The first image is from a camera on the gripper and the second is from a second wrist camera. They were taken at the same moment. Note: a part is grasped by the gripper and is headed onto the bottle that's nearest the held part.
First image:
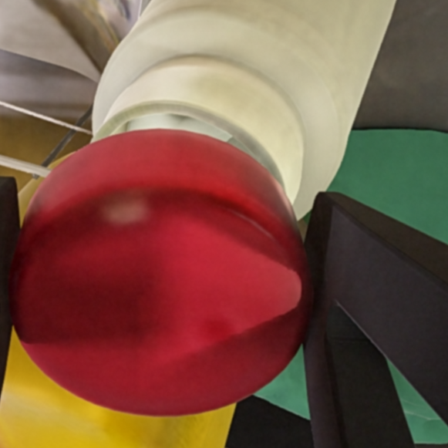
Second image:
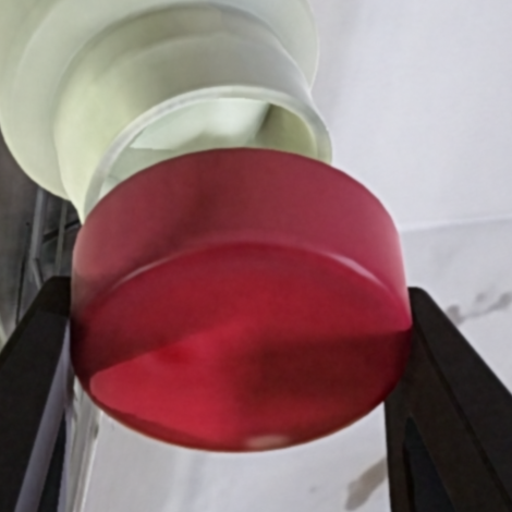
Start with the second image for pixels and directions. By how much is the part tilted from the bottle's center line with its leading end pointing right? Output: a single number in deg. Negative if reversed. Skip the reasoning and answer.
+16
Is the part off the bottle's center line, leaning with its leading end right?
yes
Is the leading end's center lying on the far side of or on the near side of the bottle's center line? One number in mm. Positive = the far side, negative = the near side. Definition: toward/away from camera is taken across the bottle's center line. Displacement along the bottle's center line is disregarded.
-0.5
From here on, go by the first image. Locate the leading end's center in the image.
[157, 253]
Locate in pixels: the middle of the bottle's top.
[177, 200]
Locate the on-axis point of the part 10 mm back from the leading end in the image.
[156, 298]
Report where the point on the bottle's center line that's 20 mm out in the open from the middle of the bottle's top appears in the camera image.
[136, 278]
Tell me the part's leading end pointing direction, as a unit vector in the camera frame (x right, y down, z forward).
[0.10, -0.55, 0.83]
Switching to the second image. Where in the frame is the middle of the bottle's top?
[210, 190]
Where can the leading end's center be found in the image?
[237, 265]
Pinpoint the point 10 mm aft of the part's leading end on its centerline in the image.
[239, 333]
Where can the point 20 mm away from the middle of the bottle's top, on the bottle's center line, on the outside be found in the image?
[262, 305]
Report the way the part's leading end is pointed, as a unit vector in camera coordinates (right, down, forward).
[-0.02, -0.66, 0.75]
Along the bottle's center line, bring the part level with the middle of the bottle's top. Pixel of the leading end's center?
[204, 190]
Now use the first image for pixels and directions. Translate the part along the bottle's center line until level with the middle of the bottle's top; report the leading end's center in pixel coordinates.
[182, 202]
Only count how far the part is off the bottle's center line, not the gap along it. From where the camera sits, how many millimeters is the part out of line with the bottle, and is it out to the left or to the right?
0.9 mm, to the right
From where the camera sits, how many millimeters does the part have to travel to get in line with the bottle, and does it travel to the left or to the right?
0.9 mm, to the left
